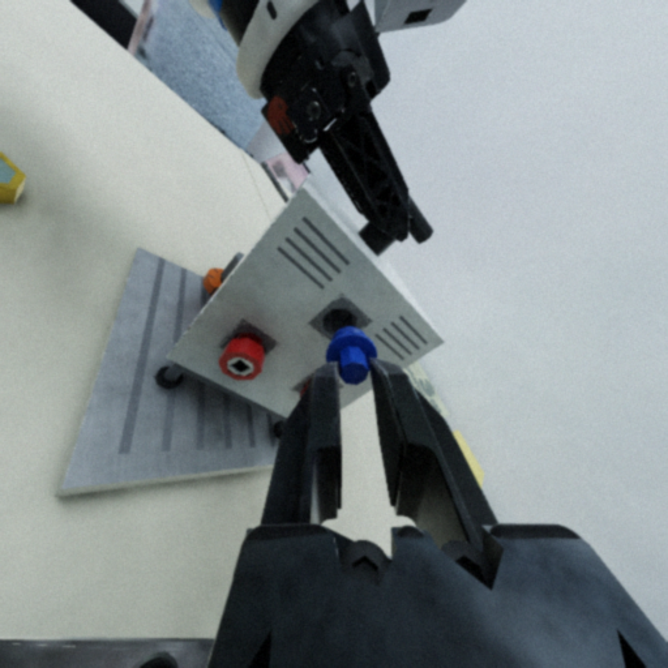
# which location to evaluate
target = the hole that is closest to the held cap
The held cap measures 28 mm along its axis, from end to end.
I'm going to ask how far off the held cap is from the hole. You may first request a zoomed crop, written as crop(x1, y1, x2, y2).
crop(270, 260, 440, 430)
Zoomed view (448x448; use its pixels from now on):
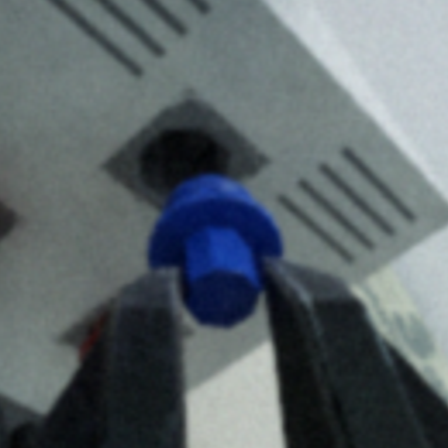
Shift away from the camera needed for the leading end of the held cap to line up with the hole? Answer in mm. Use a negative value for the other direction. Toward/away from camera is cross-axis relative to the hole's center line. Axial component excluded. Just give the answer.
+3
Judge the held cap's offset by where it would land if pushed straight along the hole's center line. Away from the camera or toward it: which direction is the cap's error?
Toward the camera.
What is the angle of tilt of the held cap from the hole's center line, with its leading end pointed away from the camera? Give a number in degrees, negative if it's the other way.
+10
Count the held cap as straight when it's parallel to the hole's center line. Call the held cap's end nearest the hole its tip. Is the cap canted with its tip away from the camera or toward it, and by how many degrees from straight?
Tip away from the camera, 10°
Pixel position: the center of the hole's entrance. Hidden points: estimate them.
(181,167)
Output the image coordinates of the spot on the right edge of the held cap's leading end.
(252,206)
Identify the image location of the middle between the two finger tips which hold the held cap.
(214,277)
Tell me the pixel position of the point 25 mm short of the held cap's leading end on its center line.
(220,288)
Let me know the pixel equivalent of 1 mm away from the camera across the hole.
3.7
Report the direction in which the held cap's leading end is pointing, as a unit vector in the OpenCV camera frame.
[-0.02, -0.45, 0.89]
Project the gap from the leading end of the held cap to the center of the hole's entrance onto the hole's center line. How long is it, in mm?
21 mm
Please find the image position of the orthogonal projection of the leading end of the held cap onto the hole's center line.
(189,227)
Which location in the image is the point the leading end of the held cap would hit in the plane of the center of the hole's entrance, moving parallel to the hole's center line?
(197,154)
